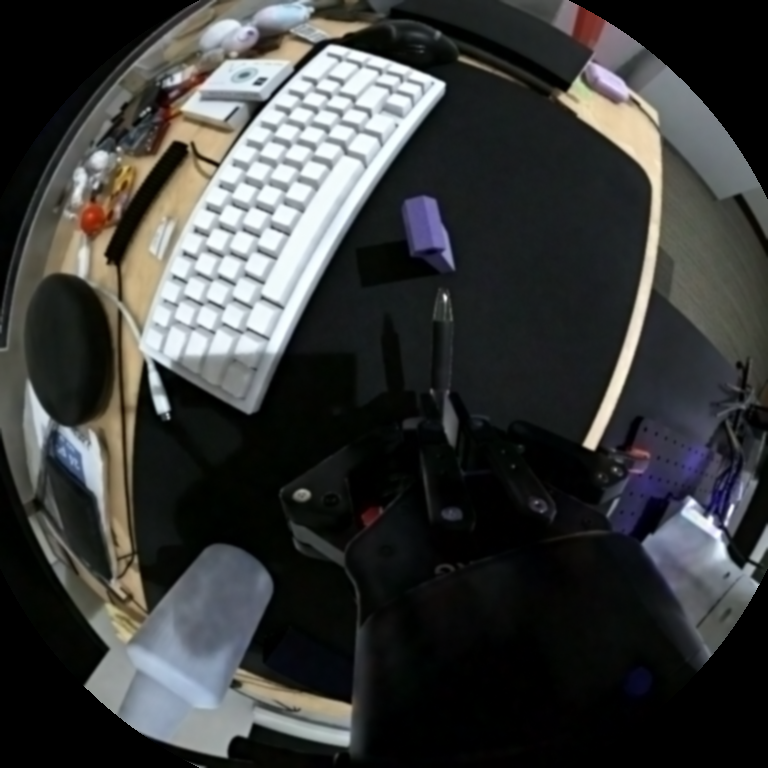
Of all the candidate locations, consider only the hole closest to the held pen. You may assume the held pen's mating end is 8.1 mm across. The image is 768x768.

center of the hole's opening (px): [428, 252]
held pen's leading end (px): [443, 287]
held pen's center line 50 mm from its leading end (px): [440, 378]
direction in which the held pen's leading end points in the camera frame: [-0.02, -0.93, -0.36]
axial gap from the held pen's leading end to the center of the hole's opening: 19.9 mm
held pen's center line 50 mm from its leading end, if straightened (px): [457, 382]
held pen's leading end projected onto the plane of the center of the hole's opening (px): [436, 251]
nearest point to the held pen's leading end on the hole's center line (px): [435, 288]
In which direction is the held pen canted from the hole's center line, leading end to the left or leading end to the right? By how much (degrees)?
right, 10.2°
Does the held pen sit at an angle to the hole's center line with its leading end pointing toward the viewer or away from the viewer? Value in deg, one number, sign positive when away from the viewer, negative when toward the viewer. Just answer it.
-11.1
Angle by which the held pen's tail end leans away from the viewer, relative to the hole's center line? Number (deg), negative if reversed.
11.1
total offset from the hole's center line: 4.4 mm
